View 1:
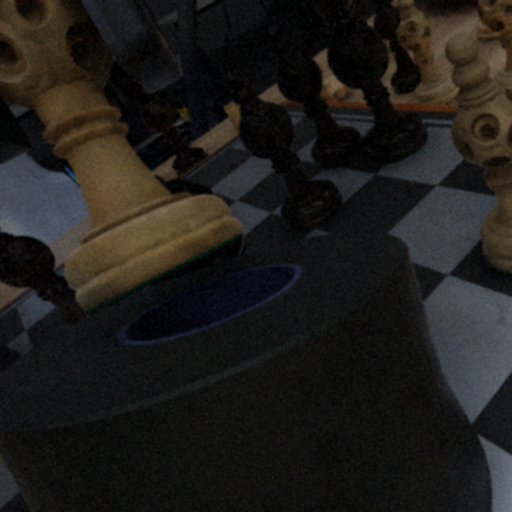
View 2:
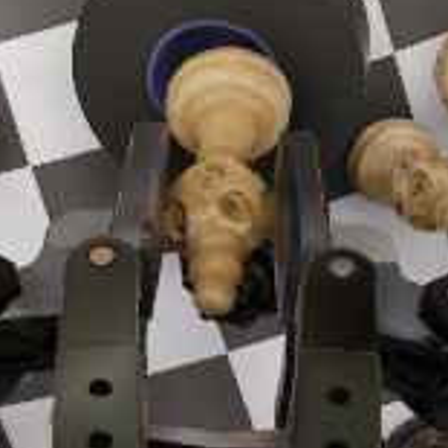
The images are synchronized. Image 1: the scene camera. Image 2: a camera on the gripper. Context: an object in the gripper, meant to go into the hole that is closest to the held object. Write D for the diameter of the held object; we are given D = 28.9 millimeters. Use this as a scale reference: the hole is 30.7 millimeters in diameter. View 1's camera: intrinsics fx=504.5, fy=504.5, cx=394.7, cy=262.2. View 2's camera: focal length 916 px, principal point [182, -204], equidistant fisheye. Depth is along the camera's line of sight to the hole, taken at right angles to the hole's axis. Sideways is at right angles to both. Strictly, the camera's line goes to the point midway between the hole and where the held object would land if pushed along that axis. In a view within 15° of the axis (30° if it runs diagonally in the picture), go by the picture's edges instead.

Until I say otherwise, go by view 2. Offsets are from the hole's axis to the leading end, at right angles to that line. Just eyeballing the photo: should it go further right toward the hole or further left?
It should go further left.

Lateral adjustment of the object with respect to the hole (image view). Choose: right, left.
Left

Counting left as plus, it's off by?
-5 mm

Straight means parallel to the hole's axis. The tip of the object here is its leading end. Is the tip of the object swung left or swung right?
It's swung left.

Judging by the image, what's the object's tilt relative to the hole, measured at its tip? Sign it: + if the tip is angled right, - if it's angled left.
-11°

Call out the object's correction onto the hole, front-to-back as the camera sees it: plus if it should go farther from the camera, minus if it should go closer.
+2 mm

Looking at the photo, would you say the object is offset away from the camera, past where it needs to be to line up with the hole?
No

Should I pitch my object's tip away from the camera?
Yes.

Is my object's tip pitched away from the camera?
No.
